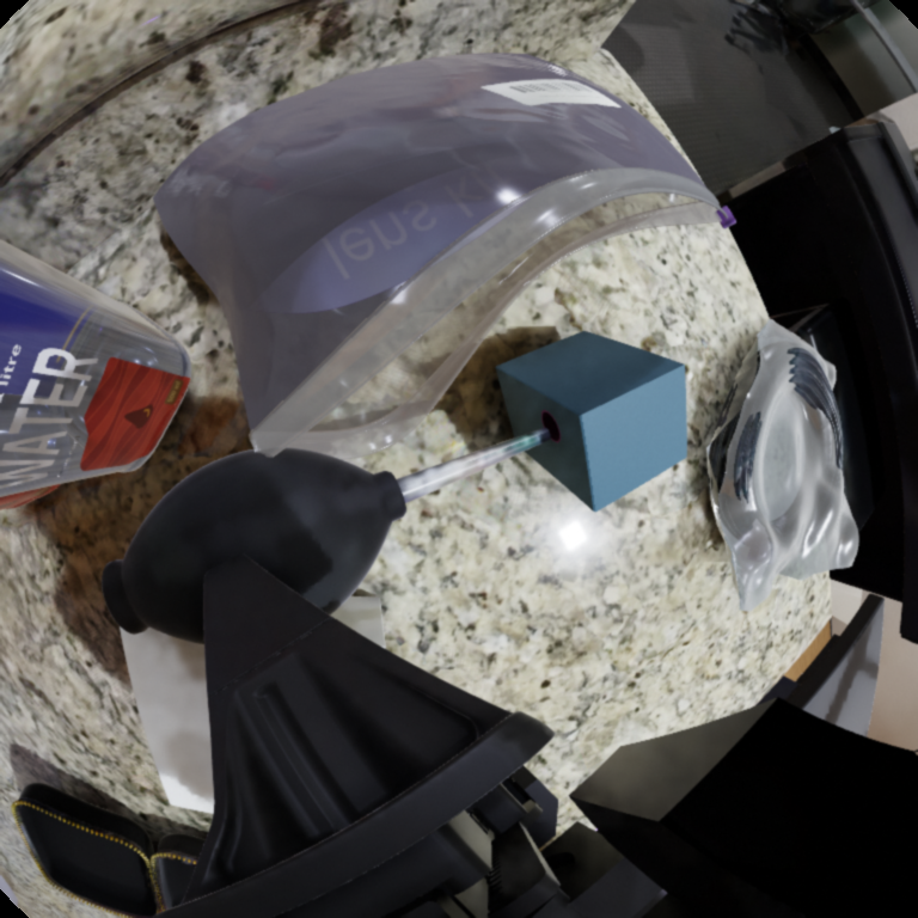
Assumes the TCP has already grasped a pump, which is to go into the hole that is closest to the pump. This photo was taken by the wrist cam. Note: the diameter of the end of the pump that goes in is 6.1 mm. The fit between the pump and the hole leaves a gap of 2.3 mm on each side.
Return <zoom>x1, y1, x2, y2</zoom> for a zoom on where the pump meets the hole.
<zoom>470, 380, 590, 500</zoom>
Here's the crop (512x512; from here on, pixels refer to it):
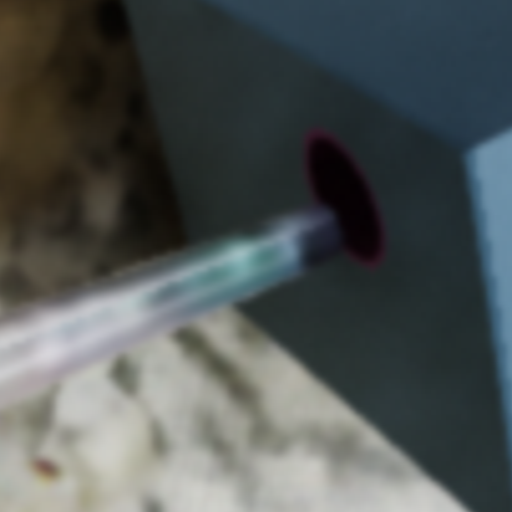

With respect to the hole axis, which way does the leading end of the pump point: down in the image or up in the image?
Down

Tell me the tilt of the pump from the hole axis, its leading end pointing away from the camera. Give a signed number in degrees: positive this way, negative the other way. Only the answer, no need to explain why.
10

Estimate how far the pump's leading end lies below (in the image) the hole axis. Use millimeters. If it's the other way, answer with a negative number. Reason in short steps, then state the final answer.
Leading end at (335, 226), hole at (343, 199)
Gap along the axis ≈ 0.9 mm
Pushed straight in, it lands at (344, 221)
Its miss has a component of 20.9 px down in the image
Scale that way ≈ 12.67 px/mm
Offset = 20.9 / 12.67 = 1.6 mm
Answer: 1.6

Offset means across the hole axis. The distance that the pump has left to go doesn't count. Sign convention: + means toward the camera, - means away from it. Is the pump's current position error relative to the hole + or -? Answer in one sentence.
The error is -.

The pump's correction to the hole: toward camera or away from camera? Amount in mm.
Toward camera, 1.8 mm.

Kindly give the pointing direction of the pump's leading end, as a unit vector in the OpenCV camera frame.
[0.88, -0.34, 0.32]

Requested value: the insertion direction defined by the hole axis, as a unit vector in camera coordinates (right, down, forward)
[0.89, -0.42, 0.16]
